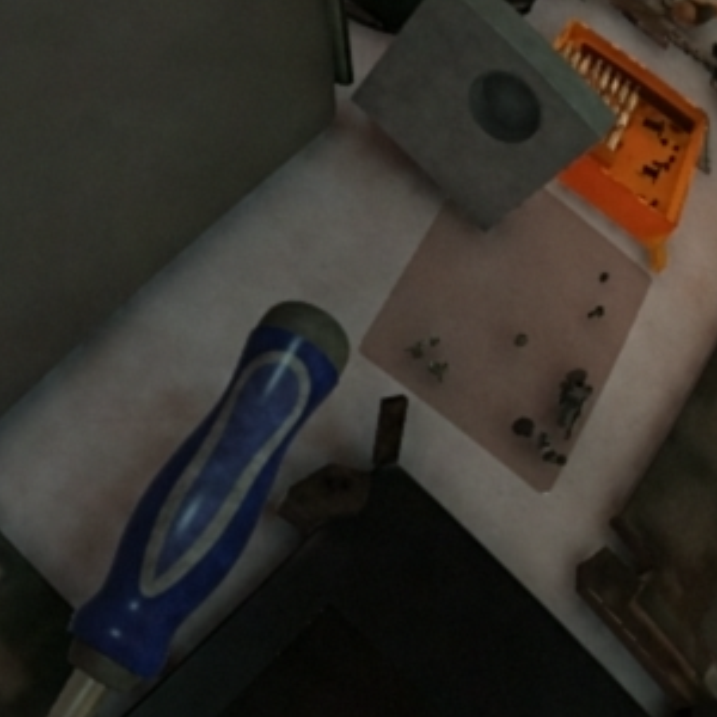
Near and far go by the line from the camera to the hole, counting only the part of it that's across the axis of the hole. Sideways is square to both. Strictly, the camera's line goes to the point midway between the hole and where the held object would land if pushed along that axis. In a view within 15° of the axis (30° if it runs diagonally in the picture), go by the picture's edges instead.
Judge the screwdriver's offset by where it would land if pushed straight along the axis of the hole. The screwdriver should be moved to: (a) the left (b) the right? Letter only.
a

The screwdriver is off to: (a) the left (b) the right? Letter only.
b

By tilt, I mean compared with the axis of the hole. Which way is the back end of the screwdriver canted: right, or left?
It's canted right.

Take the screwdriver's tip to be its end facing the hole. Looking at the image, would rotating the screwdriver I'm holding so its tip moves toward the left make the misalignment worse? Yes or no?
Yes

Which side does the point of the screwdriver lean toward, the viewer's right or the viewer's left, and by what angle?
The viewer's left, 12°

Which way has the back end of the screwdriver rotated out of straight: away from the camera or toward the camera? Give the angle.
Away from the camera, 6°
